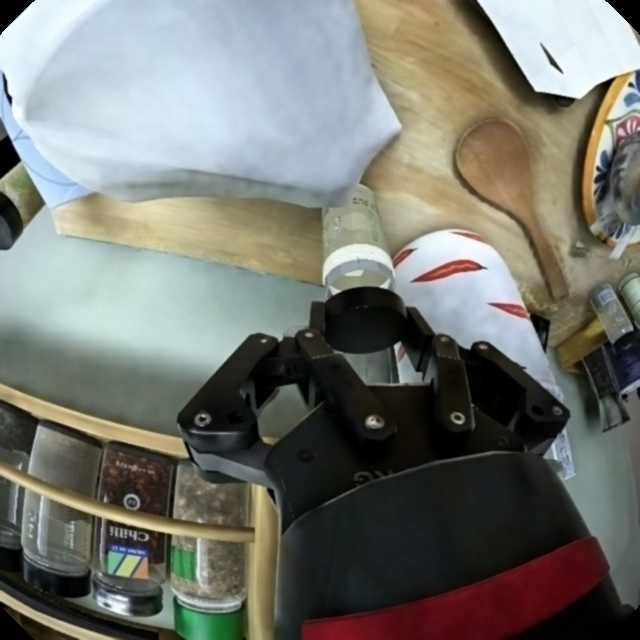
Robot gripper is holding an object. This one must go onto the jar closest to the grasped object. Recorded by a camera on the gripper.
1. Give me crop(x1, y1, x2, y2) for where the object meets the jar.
crop(240, 220, 400, 380)
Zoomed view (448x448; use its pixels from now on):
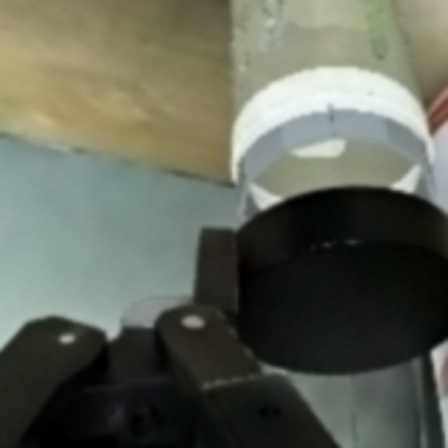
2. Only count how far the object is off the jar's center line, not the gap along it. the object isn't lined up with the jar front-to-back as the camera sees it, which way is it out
forward, toward the camera
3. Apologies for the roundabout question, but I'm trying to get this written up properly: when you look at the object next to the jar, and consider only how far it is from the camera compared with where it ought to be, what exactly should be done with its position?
Move it farther from the camera
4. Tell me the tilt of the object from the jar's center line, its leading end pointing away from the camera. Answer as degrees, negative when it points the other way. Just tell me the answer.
0
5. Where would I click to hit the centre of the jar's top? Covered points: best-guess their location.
(337, 205)
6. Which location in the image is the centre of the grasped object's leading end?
(343, 264)
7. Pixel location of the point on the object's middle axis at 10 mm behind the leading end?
(347, 305)
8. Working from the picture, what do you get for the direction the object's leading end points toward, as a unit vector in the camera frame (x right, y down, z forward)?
[-0.01, -0.82, 0.57]
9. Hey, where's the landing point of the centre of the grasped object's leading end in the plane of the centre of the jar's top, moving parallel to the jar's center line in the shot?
(336, 199)
